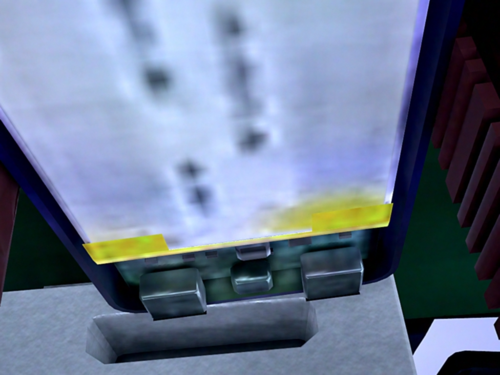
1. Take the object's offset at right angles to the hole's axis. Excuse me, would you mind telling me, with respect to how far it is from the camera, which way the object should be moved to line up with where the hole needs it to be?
Farther from the camera

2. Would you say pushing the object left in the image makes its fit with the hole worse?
No

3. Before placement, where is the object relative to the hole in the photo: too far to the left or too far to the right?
It's too far to the right.

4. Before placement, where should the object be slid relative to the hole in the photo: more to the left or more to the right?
It should be slid more to the left.

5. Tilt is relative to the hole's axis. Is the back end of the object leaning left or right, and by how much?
Left, 4°

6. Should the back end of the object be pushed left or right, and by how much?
Right, 4°
